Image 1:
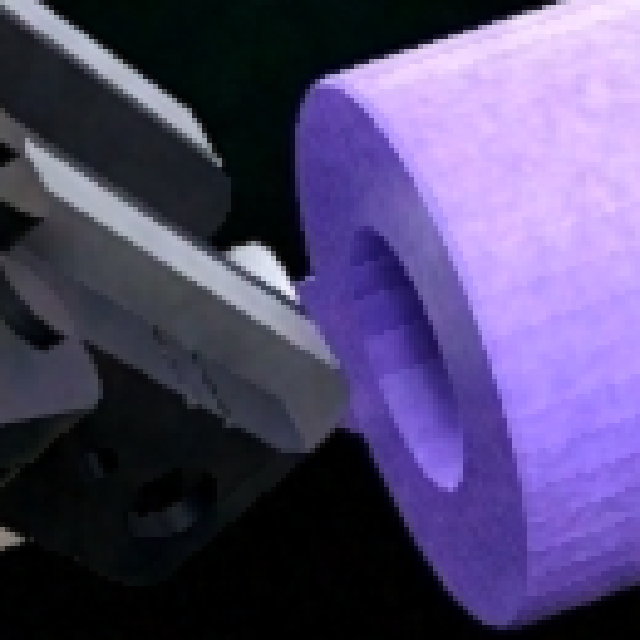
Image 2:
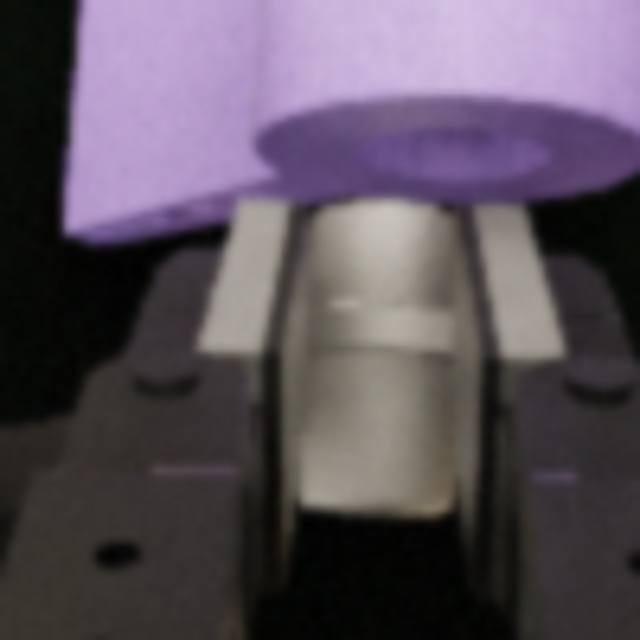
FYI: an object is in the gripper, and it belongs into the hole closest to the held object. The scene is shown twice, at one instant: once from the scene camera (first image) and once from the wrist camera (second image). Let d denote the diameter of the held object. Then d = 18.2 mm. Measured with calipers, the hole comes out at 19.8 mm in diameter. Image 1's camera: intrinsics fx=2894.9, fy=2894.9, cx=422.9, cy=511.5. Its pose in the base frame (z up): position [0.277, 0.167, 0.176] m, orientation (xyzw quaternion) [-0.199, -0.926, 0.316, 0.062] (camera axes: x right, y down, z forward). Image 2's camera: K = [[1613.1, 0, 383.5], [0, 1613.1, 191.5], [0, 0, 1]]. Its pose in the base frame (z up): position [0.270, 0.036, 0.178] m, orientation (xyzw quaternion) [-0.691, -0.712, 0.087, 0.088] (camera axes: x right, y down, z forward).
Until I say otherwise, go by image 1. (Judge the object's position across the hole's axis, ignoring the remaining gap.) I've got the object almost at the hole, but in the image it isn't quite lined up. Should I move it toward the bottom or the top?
bottom
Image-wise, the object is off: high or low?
High
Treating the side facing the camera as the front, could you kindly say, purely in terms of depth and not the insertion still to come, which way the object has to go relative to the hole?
Toward the front
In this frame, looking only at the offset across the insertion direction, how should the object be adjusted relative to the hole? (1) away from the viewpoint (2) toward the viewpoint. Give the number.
2
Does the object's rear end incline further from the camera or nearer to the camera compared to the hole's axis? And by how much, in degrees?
1 degree nearer
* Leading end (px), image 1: (291, 339)
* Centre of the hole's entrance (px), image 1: (405, 359)
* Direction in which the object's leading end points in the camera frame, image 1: [0.91, -0.32, 0.25]
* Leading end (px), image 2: (385, 216)
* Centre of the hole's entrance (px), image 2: (452, 156)
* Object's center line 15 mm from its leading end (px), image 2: (380, 360)
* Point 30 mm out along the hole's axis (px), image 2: (446, 449)
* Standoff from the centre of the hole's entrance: 6.2 mm
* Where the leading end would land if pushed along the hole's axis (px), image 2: (387, 159)
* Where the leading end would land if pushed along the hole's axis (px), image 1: (369, 313)
